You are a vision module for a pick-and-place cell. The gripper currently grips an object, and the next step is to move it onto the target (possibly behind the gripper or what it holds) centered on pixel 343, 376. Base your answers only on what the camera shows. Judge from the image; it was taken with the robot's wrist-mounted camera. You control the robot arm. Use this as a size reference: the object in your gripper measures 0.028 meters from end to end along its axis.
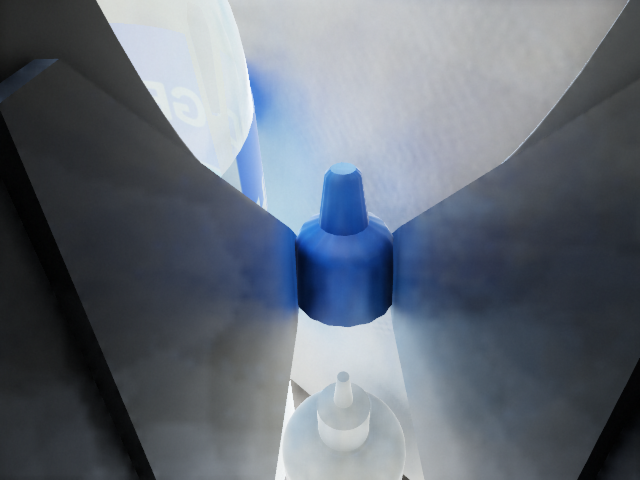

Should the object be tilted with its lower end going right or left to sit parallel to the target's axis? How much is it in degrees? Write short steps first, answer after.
Lower end at (344,291)
20 mm back along its center line: (343,207)
If it were straight, that would be at (344,218)
The difference has a component of 1.1 px left
At about 5.63 px/mm, that's 1.1 / 5.63 = 0.2 mm
Its top leans asin(0.2 / 20) = 1° that way, so its lower end points right
Answer: 1 degree left

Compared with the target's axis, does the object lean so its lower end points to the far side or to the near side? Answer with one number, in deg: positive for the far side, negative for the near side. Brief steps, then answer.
Lower end at (344,291)
20 mm back along its center line: (343,207)
If it were straight, that would be at (344,218)
The difference has a component of 12.0 px to the far side
At about 3.75 px/mm, that's 12.0 / 3.75 = 3.2 mm
Its top leans asin(3.2 / 20) = 9° that way, so its lower end points to the near side
Answer: -9

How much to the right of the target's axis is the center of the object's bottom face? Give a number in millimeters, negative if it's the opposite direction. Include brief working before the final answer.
Lower end at (344,291), target at (343,376)
Gap along the axis ≈ 31.9 mm
Pushed straight on, it lands at (344,375)
Its miss has a component of 1.7 px right
Scale that way ≈ 4.11 px/mm
Offset = 1.7 / 4.11 = 0.4 mm
Answer: +0.4
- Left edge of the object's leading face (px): (295,292)
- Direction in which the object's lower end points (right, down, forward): [0.04, 0.81, 0.58]
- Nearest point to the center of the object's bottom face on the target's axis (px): (342,292)
